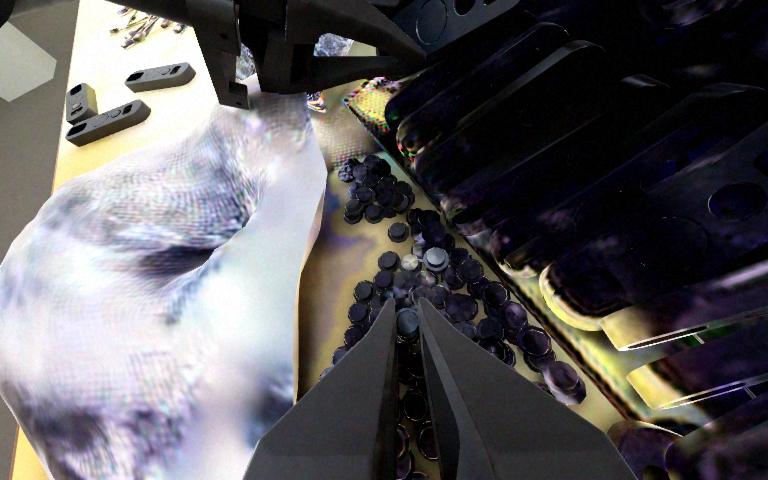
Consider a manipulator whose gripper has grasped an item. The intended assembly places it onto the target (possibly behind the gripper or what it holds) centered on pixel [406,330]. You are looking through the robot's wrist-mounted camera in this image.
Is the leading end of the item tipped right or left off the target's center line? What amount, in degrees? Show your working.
Leading end at (407, 322)
10 mm back along its center line: (408, 320)
If it were straight, that would be at (404, 319)
The difference has a component of 3.7 px right
At about 2.36 px/mm, that's 3.7 / 2.36 = 1.6 mm
Its back end leans asin(1.6 / 10) = 9° that way, so its leading end points left
Final answer: Left, 9°
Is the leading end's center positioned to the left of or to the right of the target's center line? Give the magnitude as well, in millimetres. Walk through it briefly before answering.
Leading end at (407, 322), target at (406, 330)
Gap along the axis ≈ 6.0 mm
Pushed straight on, it lands at (408, 324)
Its miss has a component of 2.2 px right
Scale that way ≈ 2.1 px/mm
Offset = 2.2 / 2.1 = 1.0 mm
Final answer: Right, 1.0 mm
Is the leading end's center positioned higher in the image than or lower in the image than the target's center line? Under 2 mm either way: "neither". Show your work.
Leading end at (407, 322), target at (406, 330)
Gap along the axis ≈ 6.0 mm
Pushed straight on, it lands at (408, 324)
Its miss has a component of 5.9 px toward the top of the picture
Scale that way ≈ 2.21 px/mm
Offset = 5.9 / 2.21 = 2.7 mm
Final answer: Higher
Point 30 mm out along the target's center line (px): (396, 320)
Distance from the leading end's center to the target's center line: 2.9 mm
